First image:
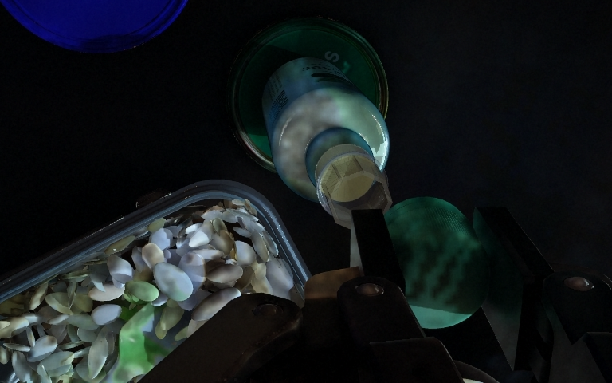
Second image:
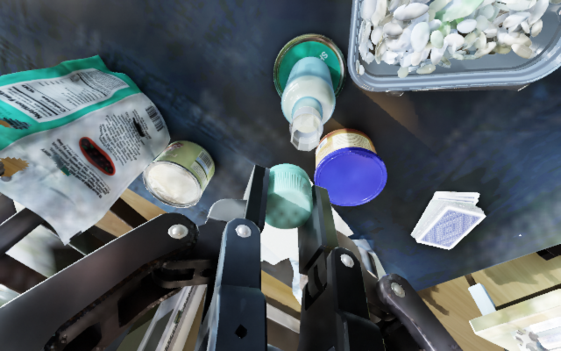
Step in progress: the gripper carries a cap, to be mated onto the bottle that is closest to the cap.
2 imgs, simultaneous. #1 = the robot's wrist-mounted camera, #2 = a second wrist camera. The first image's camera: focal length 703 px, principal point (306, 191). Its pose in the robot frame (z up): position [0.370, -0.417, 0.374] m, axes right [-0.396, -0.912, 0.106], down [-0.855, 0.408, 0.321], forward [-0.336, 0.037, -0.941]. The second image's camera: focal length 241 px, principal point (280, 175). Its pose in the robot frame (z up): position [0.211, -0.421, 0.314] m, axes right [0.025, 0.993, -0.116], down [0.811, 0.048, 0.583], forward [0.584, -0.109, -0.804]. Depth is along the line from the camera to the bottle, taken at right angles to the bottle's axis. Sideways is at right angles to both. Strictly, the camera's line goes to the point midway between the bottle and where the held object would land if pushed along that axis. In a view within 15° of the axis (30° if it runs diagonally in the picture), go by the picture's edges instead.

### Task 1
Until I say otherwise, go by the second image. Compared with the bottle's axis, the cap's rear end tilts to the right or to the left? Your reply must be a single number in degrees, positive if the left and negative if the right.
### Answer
-5
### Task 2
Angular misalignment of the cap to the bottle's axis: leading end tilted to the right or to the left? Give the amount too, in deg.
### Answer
Left, 5°
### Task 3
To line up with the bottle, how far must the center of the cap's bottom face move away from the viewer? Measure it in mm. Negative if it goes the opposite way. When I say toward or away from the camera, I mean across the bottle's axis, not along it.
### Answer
-3.3
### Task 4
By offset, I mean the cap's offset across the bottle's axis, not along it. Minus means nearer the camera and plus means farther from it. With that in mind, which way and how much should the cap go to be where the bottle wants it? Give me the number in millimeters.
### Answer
-3.3 mm
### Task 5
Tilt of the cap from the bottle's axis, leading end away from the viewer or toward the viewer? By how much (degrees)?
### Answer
Away, 1°
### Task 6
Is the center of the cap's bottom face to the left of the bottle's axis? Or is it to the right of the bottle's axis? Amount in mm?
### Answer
Left, 8.2 mm
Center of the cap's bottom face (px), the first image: (421, 242)
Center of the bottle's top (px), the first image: (360, 201)
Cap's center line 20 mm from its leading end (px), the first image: (436, 280)
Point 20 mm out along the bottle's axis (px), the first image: (372, 225)
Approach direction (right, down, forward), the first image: [-0.11, -0.32, 0.94]
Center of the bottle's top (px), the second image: (305, 138)
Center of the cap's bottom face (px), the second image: (286, 183)
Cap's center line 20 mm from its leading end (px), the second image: (285, 210)
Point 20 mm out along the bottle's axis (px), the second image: (304, 153)
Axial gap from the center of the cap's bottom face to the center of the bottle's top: 47.4 mm
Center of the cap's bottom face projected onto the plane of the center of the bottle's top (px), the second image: (292, 141)
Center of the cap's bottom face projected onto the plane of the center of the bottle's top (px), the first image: (381, 183)
